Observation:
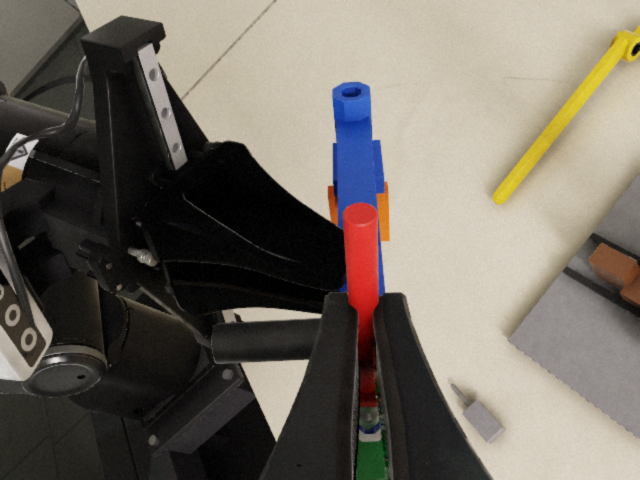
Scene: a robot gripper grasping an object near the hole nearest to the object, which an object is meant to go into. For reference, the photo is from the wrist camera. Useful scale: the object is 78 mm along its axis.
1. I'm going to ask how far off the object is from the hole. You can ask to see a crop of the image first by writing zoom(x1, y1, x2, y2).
zoom(300, 350, 410, 460)
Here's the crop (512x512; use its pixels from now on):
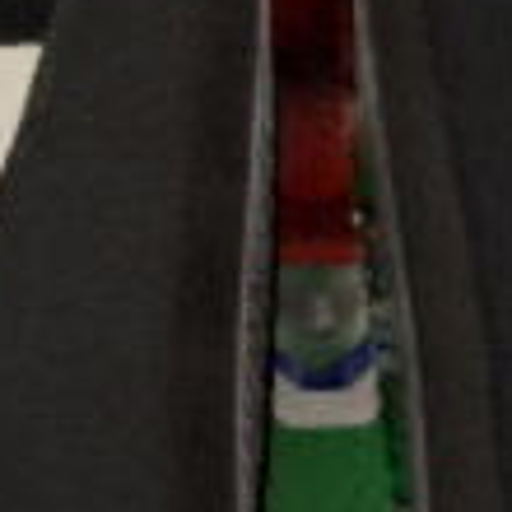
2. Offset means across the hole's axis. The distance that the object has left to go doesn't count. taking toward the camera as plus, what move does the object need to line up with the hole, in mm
-2 mm
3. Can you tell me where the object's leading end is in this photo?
[316, 344]
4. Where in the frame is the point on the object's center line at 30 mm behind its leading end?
[305, 56]
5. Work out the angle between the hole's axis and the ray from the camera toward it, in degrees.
27.5°
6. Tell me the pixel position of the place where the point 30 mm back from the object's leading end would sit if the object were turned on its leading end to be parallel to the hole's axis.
[298, 61]
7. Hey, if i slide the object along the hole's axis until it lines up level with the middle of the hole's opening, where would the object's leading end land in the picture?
[318, 368]
